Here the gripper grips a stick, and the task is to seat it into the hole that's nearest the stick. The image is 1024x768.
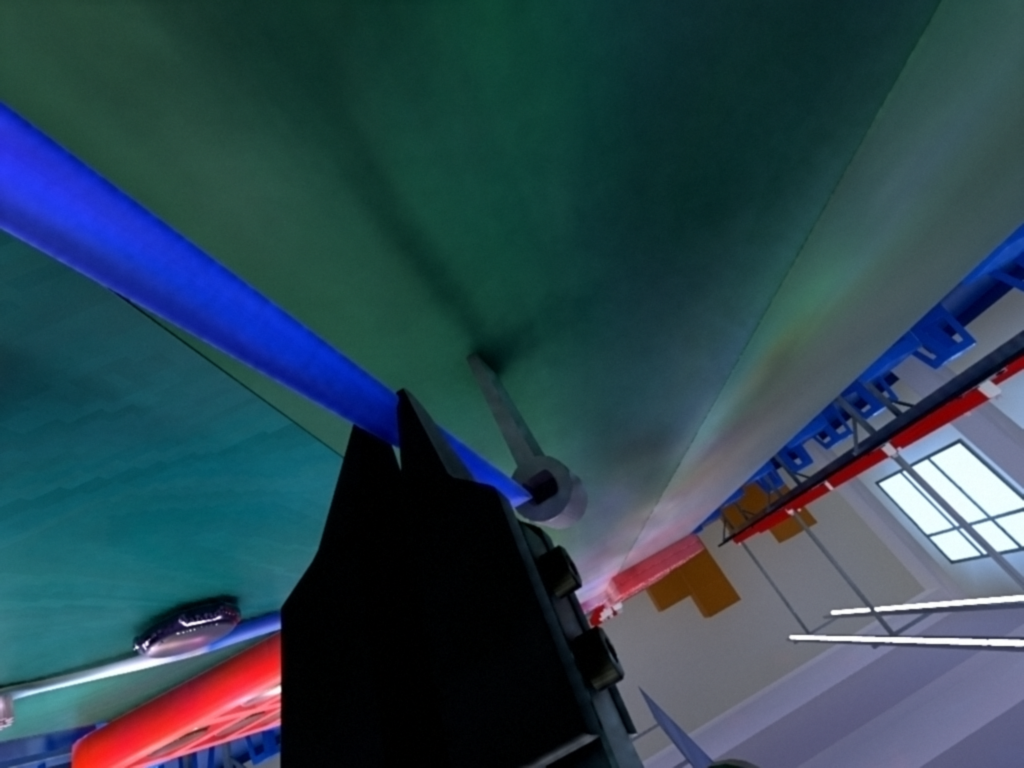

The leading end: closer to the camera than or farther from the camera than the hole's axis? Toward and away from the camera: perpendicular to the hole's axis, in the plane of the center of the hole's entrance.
Farther

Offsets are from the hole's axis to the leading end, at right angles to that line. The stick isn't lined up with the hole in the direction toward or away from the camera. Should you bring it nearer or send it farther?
Nearer

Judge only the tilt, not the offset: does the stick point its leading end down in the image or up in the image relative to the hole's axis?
Down

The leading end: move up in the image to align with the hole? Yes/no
Yes

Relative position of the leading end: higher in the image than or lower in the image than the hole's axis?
Lower
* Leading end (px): (521, 502)
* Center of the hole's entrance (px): (539, 487)
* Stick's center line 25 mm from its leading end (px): (494, 485)
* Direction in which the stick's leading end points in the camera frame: [0.33, 0.42, 0.85]
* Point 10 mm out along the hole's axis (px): (530, 482)
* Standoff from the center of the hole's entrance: 2.4 mm
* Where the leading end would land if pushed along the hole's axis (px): (524, 503)
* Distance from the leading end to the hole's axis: 7.4 mm
